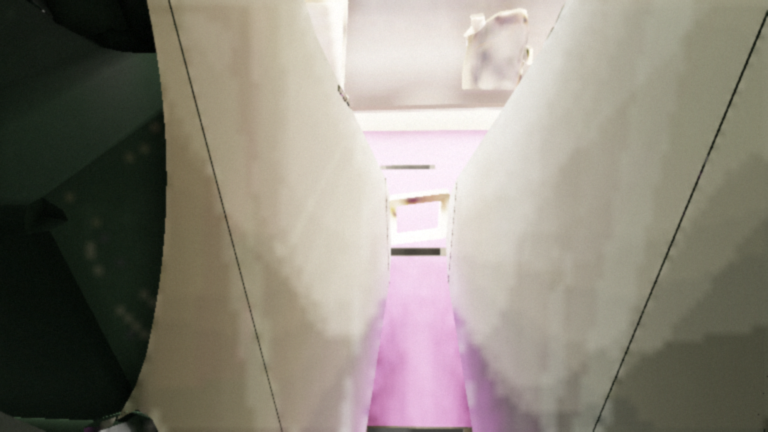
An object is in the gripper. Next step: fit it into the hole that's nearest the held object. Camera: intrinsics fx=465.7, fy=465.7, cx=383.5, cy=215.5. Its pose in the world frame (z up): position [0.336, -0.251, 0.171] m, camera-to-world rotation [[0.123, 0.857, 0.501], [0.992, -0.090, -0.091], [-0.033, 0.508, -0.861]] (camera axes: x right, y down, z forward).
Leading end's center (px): [417, 238]
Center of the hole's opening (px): [410, 251]
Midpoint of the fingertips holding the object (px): [418, 188]
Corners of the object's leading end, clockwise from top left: [387, 240], [445, 232], [447, 237], [388, 245]
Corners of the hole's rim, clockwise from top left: [380, 248], [440, 248], [441, 255], [379, 255]
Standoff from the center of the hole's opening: 7.5 mm
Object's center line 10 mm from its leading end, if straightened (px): [418, 200]
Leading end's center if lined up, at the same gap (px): [410, 226]
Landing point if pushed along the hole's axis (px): [417, 265]
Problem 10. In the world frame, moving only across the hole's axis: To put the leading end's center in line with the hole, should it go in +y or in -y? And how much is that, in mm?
1.5 mm -y
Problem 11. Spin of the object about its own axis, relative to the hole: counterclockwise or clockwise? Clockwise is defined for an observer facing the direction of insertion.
Counterclockwise
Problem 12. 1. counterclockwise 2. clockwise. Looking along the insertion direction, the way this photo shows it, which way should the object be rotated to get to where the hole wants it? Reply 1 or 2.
2
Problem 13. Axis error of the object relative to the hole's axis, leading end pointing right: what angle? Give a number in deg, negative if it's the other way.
-1
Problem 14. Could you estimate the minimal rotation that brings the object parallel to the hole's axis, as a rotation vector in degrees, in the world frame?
[-1, -12, 0]
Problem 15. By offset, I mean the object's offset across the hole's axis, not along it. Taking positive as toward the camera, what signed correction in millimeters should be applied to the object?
-5.6 mm
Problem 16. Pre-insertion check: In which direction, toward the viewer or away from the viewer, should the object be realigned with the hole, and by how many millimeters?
Away from the viewer, 5.6 mm
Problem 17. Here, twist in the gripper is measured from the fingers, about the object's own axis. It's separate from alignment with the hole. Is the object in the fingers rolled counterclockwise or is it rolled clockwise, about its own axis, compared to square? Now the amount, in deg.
13° counterclockwise
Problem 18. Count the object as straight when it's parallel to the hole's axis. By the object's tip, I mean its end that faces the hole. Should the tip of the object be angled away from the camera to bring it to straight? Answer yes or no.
no
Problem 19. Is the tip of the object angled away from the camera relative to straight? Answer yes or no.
yes
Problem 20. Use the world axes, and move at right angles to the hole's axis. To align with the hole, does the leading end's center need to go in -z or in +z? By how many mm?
5.6 mm -z
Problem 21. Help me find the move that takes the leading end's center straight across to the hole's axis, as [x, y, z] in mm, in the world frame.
[-0.2, -1.5, -5.6]
